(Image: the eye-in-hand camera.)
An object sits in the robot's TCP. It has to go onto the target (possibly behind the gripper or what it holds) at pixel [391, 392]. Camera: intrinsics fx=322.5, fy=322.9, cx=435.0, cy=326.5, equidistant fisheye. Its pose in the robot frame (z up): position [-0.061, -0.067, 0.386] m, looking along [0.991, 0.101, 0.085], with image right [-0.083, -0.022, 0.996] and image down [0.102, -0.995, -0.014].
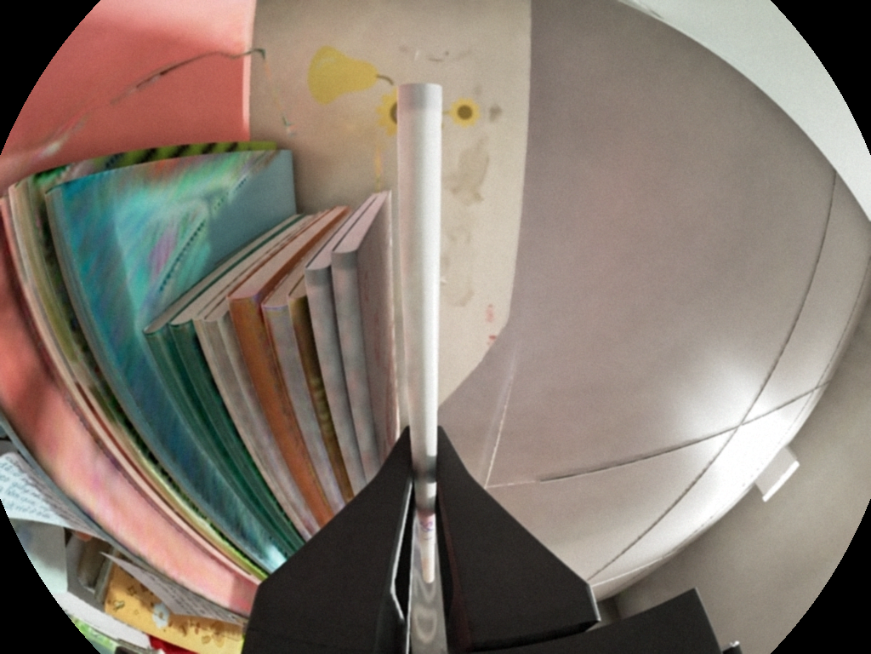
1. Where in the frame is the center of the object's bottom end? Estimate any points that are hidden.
x=418, y=359
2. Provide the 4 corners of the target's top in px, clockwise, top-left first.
x=392, y=189, x=399, y=422, x=401, y=579, x=358, y=250
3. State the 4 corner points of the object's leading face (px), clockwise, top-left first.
x=395, y=84, x=419, y=132, x=422, y=399, x=423, y=582
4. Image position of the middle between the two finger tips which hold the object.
x=424, y=438
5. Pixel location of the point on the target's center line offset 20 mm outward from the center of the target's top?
x=425, y=391
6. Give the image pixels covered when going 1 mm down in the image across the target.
1.7
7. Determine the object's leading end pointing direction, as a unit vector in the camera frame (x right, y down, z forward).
[-1.00, 0.01, -0.03]
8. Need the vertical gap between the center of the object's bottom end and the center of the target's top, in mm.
15.5 mm
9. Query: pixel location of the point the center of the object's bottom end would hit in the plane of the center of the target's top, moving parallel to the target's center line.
x=387, y=360
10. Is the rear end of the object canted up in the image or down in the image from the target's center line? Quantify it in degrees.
down, 1°
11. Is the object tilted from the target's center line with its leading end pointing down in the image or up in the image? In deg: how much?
up, 1°
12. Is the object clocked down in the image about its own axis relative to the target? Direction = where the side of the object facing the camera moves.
yes
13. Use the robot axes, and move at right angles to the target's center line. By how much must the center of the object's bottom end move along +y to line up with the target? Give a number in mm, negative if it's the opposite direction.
-19.0
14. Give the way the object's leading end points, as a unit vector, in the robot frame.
[0.06, 0.01, -1.00]
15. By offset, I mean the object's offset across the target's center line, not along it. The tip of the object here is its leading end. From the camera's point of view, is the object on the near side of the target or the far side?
The near side.
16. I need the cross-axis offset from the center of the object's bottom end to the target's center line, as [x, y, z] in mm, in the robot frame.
[30.9, -19.0, 0.0]
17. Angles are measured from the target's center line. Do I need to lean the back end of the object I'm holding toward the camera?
No.
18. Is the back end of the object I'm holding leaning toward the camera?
Yes.
